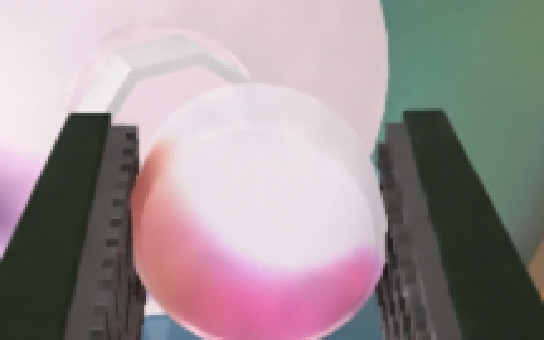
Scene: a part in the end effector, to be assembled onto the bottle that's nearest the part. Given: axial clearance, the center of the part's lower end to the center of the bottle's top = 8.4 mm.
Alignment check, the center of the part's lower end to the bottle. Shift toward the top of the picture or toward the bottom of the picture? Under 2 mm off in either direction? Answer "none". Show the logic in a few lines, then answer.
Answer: Leading end at [258, 196], bottle at [186, 146]
Gap along the axis ≈ 8.4 mm
Pushed straight on, it lands at [241, 176]
Its miss has a component of 34.8 px toward the bottom of the picture
Scale that way ≈ 8.11 px/mm
Offset = 34.8 / 8.11 = 4.3 mm
So: up
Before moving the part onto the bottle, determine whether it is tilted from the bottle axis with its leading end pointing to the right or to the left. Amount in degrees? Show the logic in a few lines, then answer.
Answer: Leading end at [258, 196]
10 mm back along its center line: [259, 222]
If it were straight, that would be at [281, 223]
The difference has a component of 21.8 px to the left
At about 8.97 px/mm, that's 21.8 / 8.97 = 2.4 mm
Its tail end leans asin(2.4 / 10) = 14° that way, so its leading end points to the right
So: right, 14 degrees
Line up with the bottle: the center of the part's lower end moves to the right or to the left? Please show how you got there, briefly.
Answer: Leading end at [258, 196], bottle at [186, 146]
Gap along the axis ≈ 8.4 mm
Pushed straight on, it lands at [241, 176]
Its miss has a component of 54.4 px to the right
Scale that way ≈ 8.25 px/mm
Offset = 54.4 / 8.25 = 6.6 mm
So: left
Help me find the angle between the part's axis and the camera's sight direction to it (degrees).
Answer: 16 degrees
